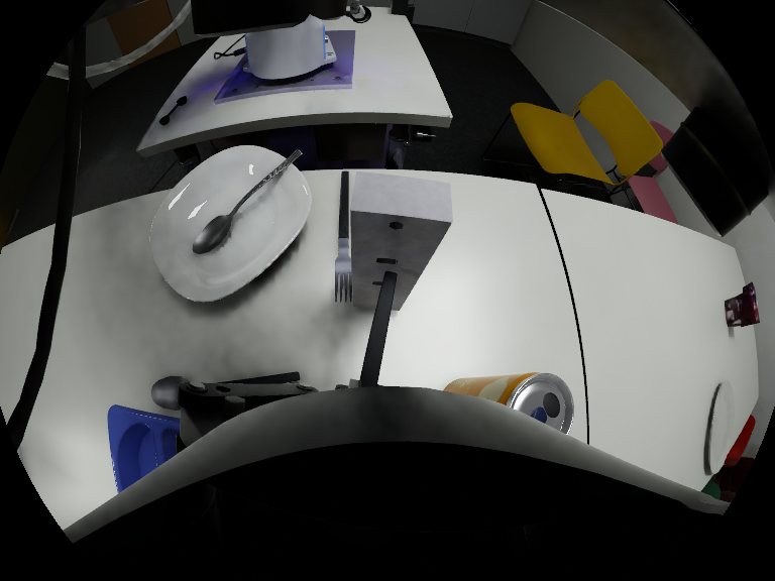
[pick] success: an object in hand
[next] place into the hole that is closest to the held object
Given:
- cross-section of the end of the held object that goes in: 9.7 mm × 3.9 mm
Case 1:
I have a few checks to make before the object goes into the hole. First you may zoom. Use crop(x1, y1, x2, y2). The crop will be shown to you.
crop(350, 240, 460, 350)
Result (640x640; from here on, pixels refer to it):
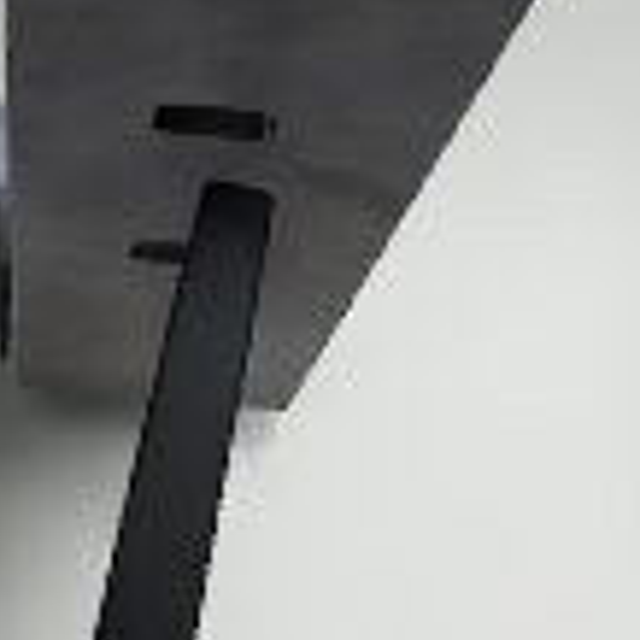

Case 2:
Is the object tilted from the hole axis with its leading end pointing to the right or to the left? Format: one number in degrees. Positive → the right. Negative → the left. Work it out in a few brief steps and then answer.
Leading end at (240, 186)
30 mm back along its center line: (188, 426)
If it were straight, that would be at (225, 436)
The difference has a component of 37.0 px to the left
At about 9.07 px/mm, that's 37.0 / 9.07 = 4.1 mm
Its rear end leans asin(4.1 / 30) = 8° that way, so its leading end points to the right
So: 8

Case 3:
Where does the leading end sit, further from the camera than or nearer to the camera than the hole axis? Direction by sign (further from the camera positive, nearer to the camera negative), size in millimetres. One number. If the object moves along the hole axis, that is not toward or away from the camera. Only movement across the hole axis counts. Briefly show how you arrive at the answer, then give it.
Leading end at (240, 186), hole at (215, 121)
Gap along the axis ≈ 5.5 mm
Pushed straight in, it lands at (242, 143)
Its miss has a component of 20.1 px further from the camera
Scale that way ≈ 3.54 px/mm
Offset = 20.1 / 3.54 = 5.7 mm
So: 5.7

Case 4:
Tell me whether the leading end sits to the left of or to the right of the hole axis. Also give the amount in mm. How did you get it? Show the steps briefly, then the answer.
Leading end at (240, 186), hole at (215, 121)
Gap along the axis ≈ 5.5 mm
Pushed straight in, it lands at (242, 143)
Its miss has a component of 29.0 px to the right
Scale that way ≈ 8.6 px/mm
Offset = 29.0 / 8.6 = 3.4 mm
So: right, 3.4 mm

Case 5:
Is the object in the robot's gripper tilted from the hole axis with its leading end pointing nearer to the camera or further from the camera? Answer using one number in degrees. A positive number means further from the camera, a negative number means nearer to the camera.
4

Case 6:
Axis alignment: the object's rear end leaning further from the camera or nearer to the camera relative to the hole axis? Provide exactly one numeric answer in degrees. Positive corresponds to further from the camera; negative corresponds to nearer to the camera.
-4
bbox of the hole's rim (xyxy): [152, 104, 278, 141]
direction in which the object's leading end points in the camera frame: [0.19, -0.90, 0.39]
